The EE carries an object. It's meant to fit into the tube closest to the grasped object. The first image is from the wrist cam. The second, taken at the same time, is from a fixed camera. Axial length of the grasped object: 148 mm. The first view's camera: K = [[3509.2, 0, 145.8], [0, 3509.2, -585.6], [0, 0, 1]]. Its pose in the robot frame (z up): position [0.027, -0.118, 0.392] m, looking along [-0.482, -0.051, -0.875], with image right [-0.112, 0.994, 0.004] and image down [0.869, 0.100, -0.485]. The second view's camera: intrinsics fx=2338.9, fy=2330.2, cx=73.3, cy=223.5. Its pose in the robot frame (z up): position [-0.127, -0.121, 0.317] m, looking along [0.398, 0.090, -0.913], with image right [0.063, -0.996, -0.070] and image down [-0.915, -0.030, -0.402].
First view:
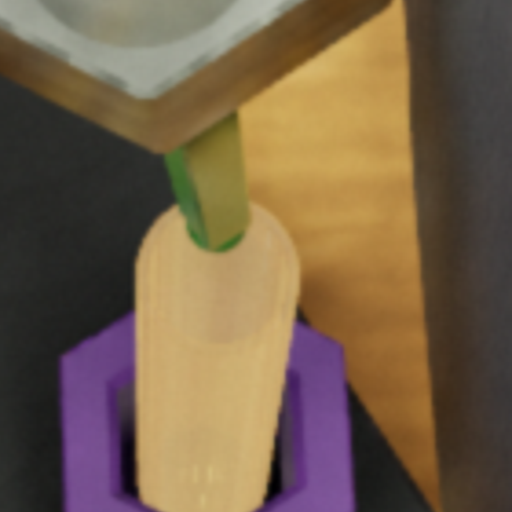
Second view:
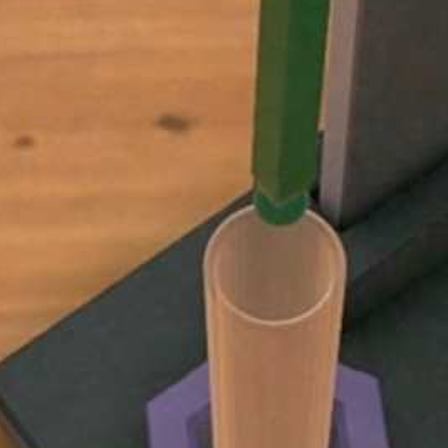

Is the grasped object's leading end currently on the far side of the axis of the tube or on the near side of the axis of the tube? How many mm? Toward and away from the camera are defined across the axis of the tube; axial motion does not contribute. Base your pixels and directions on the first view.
Far side, 0.4 mm
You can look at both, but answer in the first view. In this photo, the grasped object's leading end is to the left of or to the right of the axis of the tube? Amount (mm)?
Left, 0.3 mm
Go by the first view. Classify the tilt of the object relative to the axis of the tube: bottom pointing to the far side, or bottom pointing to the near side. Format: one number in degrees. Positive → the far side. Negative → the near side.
10
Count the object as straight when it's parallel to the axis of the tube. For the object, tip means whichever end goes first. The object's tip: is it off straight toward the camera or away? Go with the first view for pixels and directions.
Away, by 10°.
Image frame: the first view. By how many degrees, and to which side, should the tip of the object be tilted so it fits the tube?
2° to the left
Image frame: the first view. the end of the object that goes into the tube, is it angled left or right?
right
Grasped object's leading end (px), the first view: [217, 224]
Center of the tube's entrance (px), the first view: [218, 273]
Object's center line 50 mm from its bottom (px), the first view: [199, 133]
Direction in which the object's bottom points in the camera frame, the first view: [0.04, 0.33, 0.94]
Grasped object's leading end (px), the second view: [279, 215]
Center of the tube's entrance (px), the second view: [274, 265]
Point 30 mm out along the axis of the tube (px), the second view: [277, 115]
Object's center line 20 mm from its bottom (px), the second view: [290, 71]
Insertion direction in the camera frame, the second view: [0.07, 0.40, 0.91]
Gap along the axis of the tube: 11.9 mm
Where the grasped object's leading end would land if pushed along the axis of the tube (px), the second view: [278, 269]
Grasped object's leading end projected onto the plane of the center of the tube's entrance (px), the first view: [214, 268]
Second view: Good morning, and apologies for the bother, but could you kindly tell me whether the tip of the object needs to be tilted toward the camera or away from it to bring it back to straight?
Away
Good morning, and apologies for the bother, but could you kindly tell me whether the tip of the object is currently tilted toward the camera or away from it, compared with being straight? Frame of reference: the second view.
Toward
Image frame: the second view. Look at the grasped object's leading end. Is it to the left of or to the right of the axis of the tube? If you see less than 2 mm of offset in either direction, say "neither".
neither
